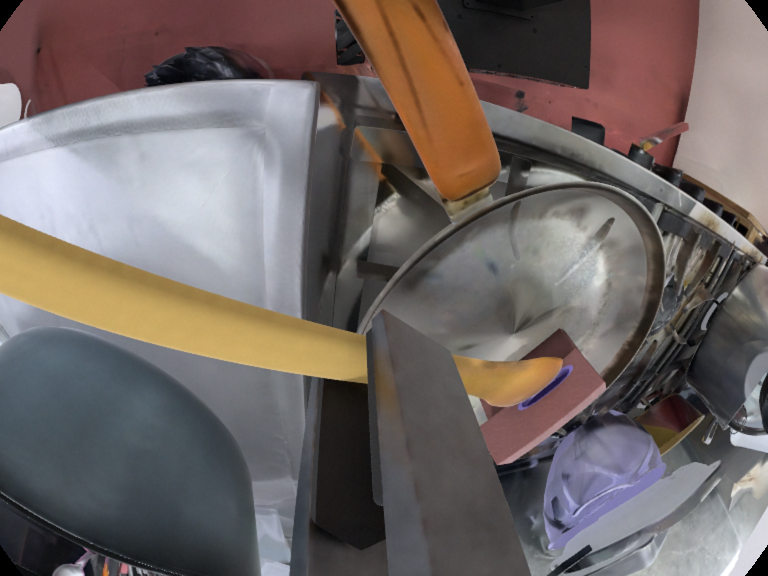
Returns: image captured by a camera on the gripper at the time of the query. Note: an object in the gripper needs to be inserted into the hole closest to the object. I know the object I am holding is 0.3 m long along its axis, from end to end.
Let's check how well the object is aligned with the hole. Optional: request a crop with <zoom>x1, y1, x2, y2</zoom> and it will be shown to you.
<zoom>430, 300, 610, 480</zoom>
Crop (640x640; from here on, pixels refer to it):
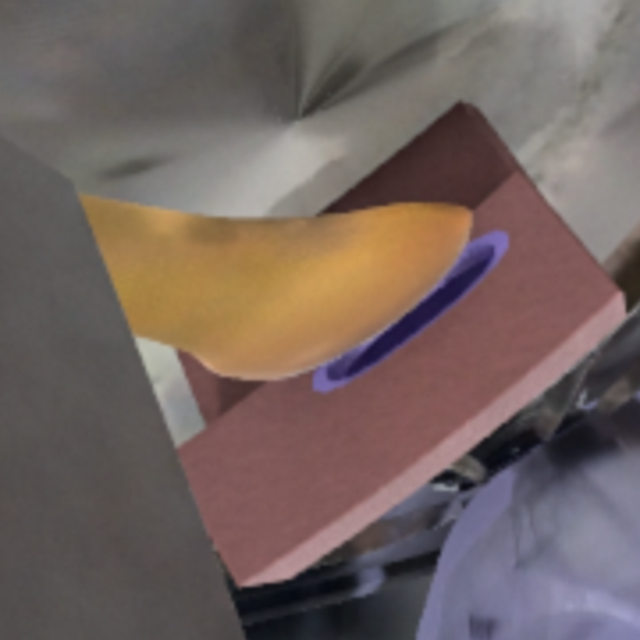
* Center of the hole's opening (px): (410, 312)
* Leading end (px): (410, 301)
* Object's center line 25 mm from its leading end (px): (373, 298)
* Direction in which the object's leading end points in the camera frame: [0.69, 0.29, 0.67]
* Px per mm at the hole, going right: 4.9
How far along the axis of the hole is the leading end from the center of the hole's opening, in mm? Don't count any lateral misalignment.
Can't tell exactly at this size: probably 0 to 6 mm. A closer look would help.
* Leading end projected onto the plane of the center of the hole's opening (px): (413, 304)
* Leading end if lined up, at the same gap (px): (406, 310)
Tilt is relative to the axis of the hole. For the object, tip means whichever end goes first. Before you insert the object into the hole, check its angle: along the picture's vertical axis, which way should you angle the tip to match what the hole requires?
Down
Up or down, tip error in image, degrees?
Up 7°
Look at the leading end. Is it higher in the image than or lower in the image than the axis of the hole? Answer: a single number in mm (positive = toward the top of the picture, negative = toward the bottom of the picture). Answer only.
1.5
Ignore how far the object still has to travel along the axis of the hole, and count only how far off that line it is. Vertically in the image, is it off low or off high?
High
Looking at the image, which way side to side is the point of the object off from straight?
Right
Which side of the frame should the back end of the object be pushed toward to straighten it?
Right
